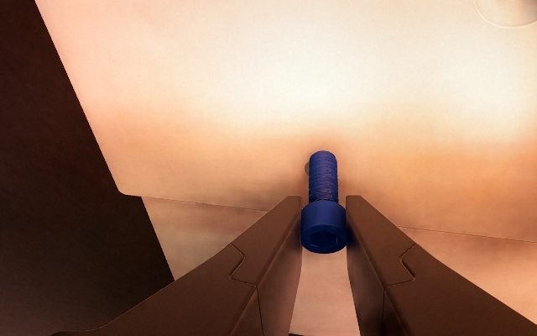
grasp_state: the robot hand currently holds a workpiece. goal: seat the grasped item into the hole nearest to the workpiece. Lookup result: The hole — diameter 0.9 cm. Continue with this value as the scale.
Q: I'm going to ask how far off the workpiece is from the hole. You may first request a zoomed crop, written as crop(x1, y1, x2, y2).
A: crop(240, 90, 420, 270)
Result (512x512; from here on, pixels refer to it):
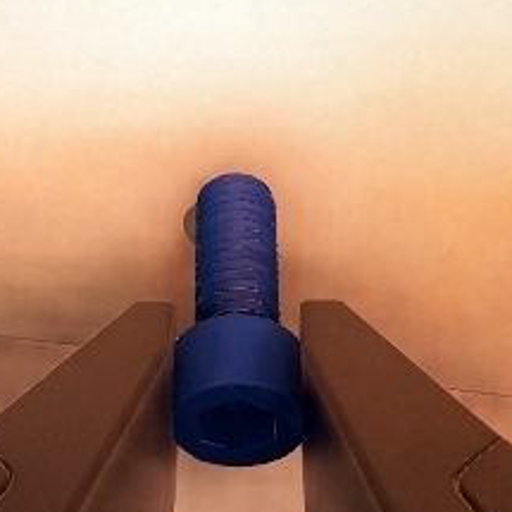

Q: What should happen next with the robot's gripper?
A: Swing the workpiece's rear end 10° left, pivoting on its leading end. Shift the workpiece 0.7 cm away from the camera. Then push it straight in.

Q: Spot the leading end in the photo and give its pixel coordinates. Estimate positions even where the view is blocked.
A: (235, 201)

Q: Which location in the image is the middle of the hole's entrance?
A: (225, 229)

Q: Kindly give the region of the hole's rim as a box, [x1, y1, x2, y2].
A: [184, 199, 265, 259]

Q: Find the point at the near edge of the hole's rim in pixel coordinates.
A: (231, 200)

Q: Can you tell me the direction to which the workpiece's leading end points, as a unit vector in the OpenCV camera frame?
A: [0.07, -0.71, 0.70]
